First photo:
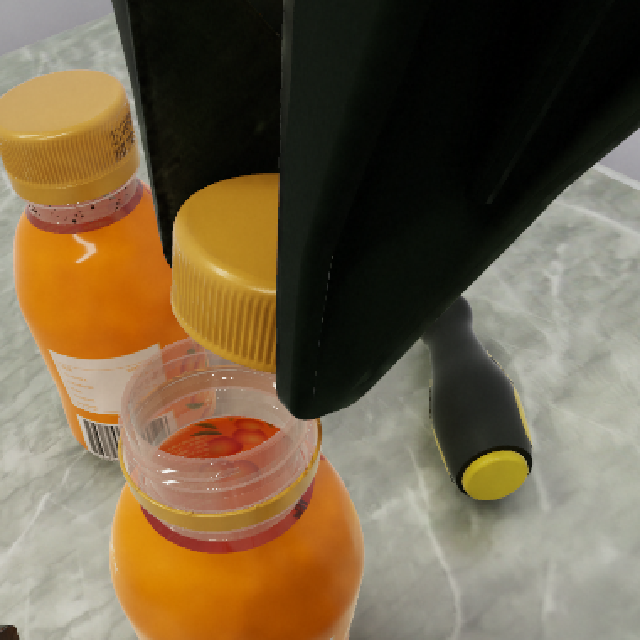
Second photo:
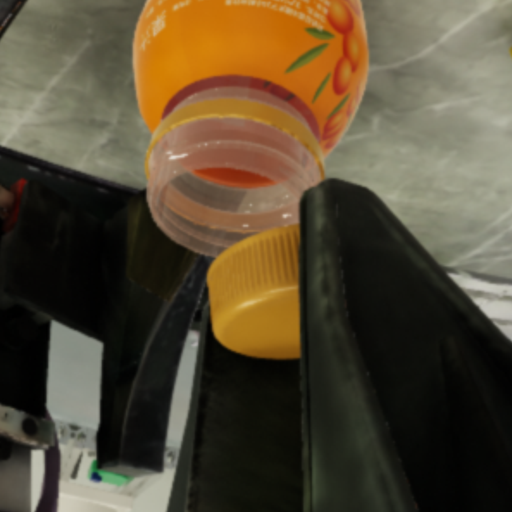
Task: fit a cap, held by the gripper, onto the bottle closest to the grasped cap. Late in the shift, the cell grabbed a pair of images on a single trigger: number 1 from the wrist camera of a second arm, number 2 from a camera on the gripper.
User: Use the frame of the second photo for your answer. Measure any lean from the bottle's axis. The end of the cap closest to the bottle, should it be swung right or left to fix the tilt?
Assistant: It should be swung right.
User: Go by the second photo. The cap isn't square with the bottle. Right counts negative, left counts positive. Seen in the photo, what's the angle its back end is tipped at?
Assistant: -10°
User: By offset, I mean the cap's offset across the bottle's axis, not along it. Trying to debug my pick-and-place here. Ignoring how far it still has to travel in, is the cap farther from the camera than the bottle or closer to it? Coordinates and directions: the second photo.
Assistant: Farther
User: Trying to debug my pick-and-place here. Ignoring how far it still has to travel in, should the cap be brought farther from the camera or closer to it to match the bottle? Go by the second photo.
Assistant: Closer
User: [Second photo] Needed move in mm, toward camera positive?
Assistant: 4 mm
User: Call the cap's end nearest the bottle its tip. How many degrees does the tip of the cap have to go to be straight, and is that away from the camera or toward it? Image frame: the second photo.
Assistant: 5°, away from the camera
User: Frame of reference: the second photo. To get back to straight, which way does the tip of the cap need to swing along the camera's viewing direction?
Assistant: Away from the camera
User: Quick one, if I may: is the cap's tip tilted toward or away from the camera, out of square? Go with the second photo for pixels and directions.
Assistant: Toward
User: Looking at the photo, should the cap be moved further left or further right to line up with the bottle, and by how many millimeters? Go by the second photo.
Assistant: Further left, 17 mm
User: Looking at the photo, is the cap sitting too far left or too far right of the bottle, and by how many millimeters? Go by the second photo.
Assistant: Too far right, 17 mm
